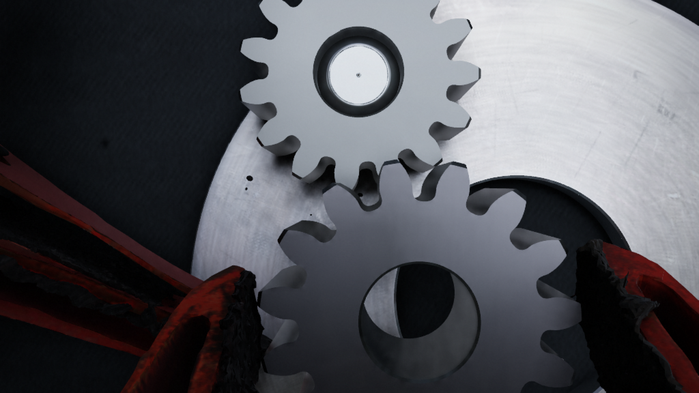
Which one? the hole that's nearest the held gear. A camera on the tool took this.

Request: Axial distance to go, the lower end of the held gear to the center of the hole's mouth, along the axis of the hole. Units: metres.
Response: Hard to tell from nearly end-on: roughly 0.0230 to 0.0390 m. A look from the side would help.
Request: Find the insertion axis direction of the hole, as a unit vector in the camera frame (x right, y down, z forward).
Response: [0.01, 0.01, 1.00]
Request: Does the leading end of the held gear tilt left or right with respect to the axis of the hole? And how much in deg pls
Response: Right, 1 degree
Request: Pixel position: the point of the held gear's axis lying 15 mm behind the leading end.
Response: [414, 308]
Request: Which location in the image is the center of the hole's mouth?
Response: [517, 298]
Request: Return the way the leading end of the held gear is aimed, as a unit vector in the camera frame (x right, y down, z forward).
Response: [0.03, -0.02, 1.00]
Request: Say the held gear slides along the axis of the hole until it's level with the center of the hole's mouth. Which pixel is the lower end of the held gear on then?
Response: [397, 273]
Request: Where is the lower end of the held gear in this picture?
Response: [408, 292]
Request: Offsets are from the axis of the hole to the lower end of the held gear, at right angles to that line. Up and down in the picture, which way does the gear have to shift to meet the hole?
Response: Down
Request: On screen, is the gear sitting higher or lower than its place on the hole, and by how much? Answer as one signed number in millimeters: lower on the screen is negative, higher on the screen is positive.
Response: +5.1 mm
